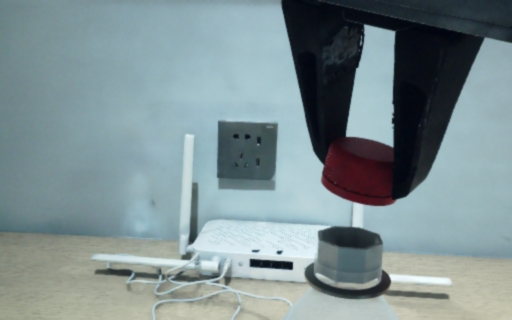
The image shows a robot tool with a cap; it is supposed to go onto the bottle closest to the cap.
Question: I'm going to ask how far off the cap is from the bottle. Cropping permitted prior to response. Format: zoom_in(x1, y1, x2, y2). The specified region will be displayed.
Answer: zoom_in(270, 120, 430, 280)
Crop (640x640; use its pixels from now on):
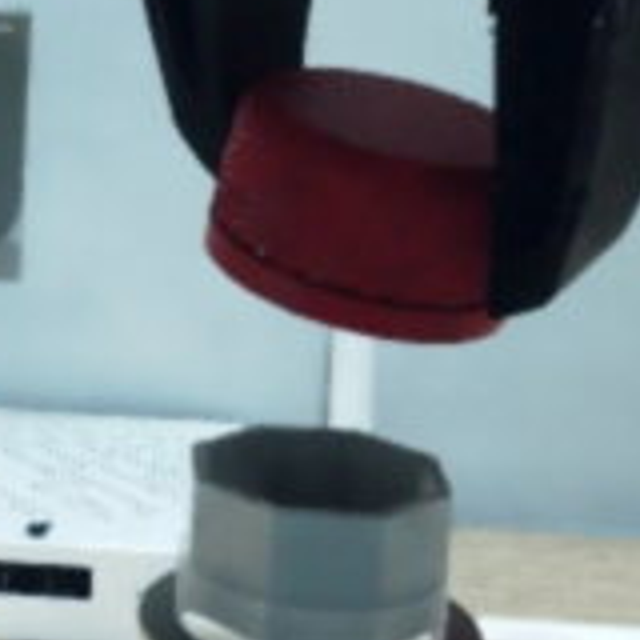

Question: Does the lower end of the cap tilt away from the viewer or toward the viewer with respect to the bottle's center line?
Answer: away

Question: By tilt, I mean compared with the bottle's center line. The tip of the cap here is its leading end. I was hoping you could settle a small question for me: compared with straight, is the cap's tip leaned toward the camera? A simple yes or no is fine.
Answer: No

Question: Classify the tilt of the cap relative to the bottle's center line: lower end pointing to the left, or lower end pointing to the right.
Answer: left

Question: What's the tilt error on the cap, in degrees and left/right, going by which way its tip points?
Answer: 10° left

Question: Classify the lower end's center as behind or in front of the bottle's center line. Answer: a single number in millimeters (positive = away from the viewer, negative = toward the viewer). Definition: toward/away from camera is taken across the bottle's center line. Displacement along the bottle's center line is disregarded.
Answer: 11.7

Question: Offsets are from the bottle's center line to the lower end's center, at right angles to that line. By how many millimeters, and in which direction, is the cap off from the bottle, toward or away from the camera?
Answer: 11.7 mm away from the camera
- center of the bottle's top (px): (318, 467)
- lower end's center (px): (354, 271)
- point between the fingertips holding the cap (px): (386, 219)
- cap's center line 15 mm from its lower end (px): (392, 133)
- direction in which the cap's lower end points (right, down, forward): [-0.17, 0.92, 0.35]
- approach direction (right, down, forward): [-0.02, 0.98, 0.20]
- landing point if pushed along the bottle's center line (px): (343, 430)
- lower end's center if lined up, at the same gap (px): (329, 300)
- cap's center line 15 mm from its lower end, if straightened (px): (364, 124)
